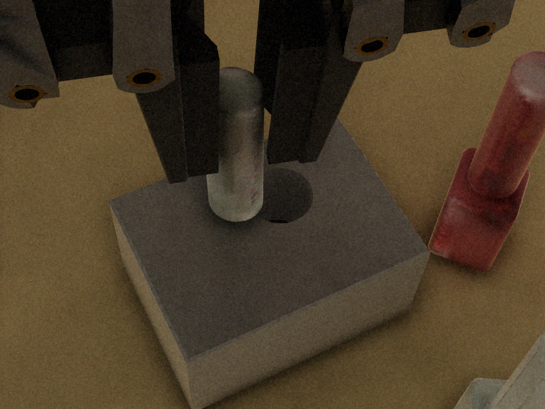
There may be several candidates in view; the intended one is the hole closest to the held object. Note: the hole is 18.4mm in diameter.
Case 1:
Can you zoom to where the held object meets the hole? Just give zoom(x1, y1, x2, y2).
zoom(70, 50, 340, 320)
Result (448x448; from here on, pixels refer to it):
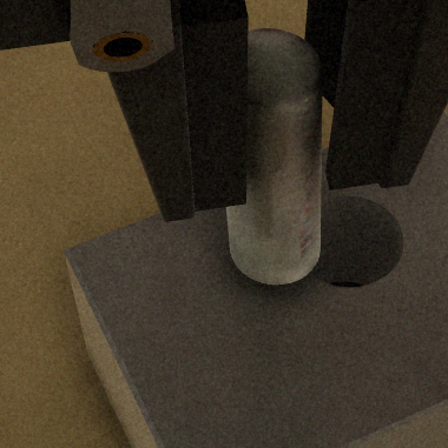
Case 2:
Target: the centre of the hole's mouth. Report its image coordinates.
[349, 240]
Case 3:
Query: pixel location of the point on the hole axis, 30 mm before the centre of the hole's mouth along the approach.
[356, 133]
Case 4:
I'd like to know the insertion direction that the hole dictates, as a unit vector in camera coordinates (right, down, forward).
[-0.03, 0.53, 0.85]
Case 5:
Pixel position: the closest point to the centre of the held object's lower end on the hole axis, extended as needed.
[349, 230]
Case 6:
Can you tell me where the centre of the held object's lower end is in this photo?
[275, 252]
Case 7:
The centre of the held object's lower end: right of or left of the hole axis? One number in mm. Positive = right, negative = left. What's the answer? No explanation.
-12
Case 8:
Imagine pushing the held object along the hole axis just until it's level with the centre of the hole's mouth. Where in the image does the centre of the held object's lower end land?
[275, 261]
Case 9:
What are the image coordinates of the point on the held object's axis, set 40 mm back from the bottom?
[274, 95]
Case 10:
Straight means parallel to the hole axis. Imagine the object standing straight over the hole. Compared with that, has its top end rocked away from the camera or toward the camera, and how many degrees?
Away from the camera, 2 degrees.
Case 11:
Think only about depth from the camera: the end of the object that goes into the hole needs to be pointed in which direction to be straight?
Away from the camera
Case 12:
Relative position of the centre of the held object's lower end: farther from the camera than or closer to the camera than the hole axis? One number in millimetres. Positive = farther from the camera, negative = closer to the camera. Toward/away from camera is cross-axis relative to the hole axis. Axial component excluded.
-5
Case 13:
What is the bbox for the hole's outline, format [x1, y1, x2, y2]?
[294, 196, 403, 287]
